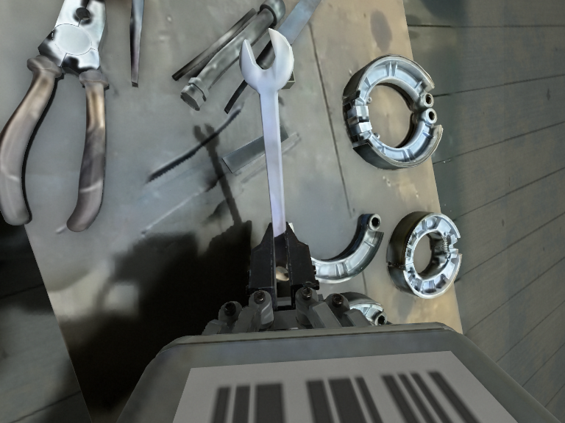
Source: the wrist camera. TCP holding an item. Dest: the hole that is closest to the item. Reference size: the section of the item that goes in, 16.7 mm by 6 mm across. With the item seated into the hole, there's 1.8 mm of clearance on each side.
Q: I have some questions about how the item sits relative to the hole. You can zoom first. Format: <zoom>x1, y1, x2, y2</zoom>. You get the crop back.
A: <zoom>190, 170, 350, 330</zoom>
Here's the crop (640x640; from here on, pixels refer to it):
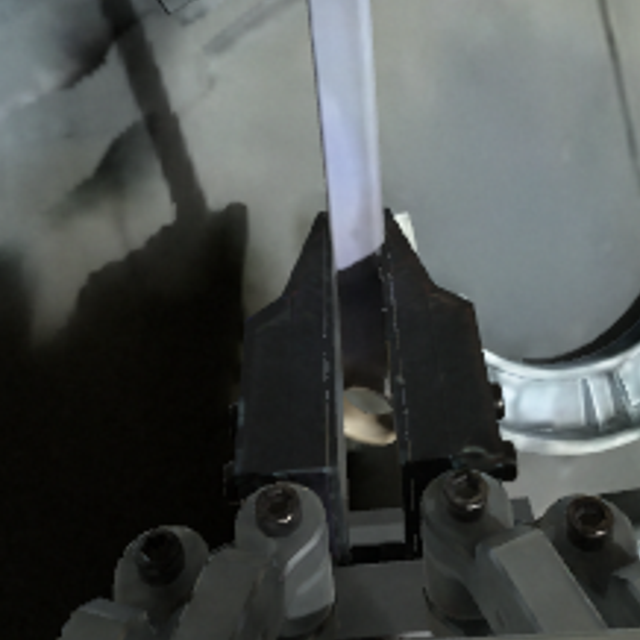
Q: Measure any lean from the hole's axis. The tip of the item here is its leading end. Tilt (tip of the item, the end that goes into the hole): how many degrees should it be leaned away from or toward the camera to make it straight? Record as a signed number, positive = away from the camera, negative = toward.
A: -9°
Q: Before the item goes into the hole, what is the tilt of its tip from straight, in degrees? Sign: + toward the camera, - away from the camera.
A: -9°
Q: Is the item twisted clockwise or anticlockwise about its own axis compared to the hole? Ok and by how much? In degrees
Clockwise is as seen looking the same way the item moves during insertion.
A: clockwise, 18°
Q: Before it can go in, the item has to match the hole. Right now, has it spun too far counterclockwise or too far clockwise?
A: clockwise
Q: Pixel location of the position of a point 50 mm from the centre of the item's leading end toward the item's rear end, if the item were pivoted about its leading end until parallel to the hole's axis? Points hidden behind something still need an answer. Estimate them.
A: (349, 192)
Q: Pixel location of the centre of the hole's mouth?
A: (378, 544)
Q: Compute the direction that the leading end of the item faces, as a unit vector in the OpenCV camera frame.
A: [0.05, 0.84, 0.54]
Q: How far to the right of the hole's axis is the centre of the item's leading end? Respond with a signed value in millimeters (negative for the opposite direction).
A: 0.0
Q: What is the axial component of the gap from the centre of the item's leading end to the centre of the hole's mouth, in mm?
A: 26.2 mm
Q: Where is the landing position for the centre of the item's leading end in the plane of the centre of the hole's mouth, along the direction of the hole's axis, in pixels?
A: (378, 538)
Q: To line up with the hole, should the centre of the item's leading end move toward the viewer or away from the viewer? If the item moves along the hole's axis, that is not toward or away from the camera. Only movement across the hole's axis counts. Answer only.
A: toward
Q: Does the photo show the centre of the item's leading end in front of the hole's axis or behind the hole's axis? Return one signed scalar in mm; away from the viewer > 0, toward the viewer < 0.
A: 1.6
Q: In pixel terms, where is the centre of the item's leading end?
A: (369, 432)
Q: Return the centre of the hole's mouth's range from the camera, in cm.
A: 20.0 cm
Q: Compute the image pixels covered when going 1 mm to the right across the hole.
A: 5.1
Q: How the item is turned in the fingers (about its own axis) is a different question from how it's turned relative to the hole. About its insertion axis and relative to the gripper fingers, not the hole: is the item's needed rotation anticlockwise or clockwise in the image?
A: anticlockwise
